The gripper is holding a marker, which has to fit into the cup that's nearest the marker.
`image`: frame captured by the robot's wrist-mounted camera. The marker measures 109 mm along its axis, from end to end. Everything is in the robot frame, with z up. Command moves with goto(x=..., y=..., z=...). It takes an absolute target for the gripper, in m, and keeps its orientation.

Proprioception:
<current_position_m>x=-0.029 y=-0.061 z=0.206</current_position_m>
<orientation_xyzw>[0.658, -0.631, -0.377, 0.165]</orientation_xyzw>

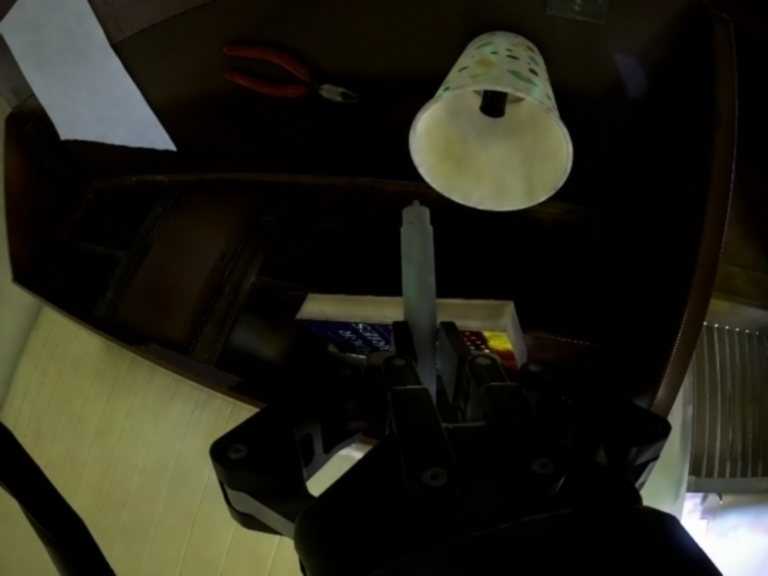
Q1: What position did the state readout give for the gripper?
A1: x=-0.029 y=-0.061 z=0.206

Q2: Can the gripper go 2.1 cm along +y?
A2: goto(x=-0.029, y=-0.040, z=0.206)
